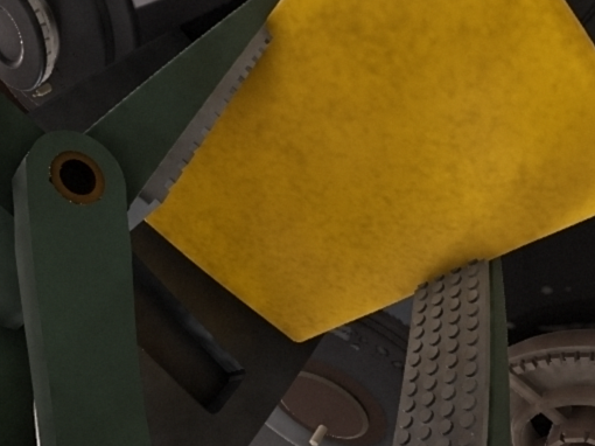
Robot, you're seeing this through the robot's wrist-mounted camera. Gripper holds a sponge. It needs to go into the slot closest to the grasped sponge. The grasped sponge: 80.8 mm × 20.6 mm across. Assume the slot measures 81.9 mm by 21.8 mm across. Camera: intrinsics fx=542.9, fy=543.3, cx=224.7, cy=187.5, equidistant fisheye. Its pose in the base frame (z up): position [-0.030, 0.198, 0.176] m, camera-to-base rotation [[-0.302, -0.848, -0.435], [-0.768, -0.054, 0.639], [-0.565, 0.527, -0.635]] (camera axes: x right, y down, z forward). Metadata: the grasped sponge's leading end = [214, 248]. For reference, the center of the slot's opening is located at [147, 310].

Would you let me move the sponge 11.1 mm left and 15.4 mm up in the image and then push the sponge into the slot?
No. That move goes the wrong way. Swing the sponge's tail end 7° left and 4° down in the image, pivoting on its leading end. Turn it 12° clockwise, as seen from its tail end. Move the sponge 11.1 mm left and 15.4 mm down in the image. Then slide it straight in.

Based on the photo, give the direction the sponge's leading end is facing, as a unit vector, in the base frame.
[-0.48, 0.86, 0.14]

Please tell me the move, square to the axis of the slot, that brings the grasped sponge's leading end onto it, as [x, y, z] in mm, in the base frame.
[-1.3, -0.8, 18.9]

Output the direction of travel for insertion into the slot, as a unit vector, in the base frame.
[-0.53, 0.85, 0.00]

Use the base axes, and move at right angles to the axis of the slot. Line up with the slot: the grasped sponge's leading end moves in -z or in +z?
+z

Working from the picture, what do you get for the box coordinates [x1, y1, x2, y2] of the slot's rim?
[39, 198, 248, 419]

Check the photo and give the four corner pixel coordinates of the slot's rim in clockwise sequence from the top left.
[39, 236], [86, 198], [248, 373], [213, 419]

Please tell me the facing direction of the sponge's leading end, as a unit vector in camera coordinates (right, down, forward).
[-0.59, 0.44, 0.68]

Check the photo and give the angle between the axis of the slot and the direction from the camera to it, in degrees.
25

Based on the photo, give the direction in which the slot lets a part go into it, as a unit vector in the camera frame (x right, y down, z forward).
[-0.49, 0.40, 0.77]

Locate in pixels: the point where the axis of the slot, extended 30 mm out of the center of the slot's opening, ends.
[187, 287]

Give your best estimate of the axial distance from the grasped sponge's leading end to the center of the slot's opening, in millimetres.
25.1

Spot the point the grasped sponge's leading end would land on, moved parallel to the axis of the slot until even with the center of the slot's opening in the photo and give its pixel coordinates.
[179, 271]

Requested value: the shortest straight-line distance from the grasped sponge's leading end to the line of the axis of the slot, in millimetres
19.0
